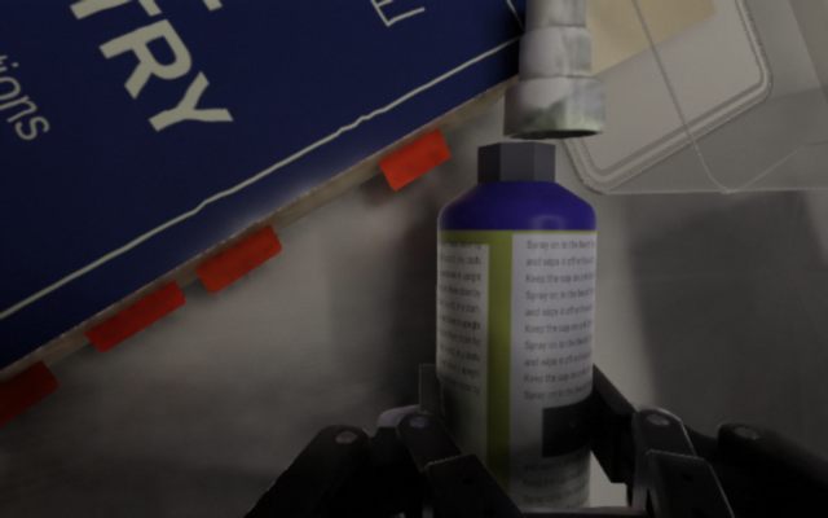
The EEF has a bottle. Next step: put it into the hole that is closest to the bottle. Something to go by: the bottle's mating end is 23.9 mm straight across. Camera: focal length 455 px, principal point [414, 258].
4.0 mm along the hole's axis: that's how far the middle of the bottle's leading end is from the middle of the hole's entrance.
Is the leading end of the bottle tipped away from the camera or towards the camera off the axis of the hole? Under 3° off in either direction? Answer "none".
away

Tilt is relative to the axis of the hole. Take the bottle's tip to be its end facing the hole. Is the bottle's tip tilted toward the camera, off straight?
No.

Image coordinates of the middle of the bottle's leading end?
[515, 148]

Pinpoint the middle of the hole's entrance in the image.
[552, 135]

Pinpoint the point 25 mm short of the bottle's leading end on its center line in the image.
[514, 226]

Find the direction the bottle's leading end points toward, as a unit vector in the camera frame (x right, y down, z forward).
[0.00, -1.00, -0.06]

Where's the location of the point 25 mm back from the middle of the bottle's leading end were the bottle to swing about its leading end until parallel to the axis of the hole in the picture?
[514, 225]

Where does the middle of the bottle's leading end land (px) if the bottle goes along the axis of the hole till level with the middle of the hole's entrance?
[515, 136]

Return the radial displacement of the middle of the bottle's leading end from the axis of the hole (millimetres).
11.7
